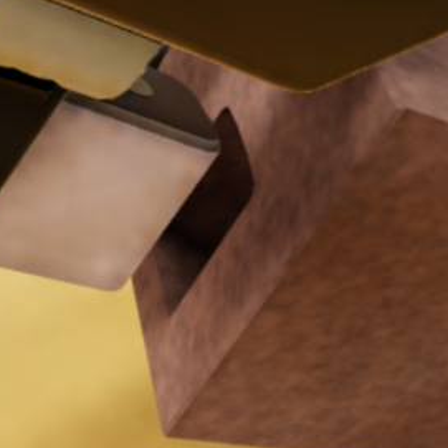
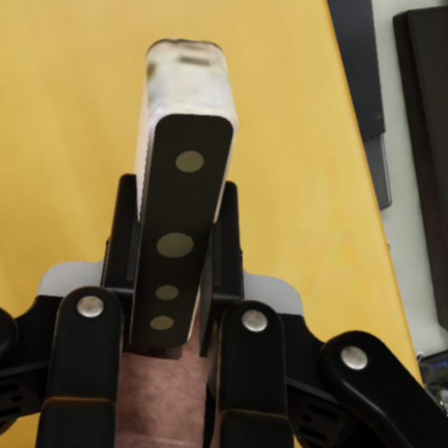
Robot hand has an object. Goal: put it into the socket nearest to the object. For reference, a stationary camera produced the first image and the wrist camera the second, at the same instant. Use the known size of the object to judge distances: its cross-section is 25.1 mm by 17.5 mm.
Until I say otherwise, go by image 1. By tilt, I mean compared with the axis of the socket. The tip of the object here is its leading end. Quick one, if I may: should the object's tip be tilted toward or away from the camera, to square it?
Toward
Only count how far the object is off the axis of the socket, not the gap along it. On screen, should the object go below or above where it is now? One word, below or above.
below
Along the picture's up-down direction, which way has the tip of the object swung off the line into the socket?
Downward
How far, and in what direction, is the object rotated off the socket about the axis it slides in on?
7 degrees counterclockwise
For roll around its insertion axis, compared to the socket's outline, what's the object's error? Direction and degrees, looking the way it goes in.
Counterclockwise 7°
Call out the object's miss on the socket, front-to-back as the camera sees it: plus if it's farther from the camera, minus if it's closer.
-1.8 mm
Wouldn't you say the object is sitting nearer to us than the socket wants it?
Yes
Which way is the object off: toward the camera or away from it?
Toward the camera, 1.8 mm.
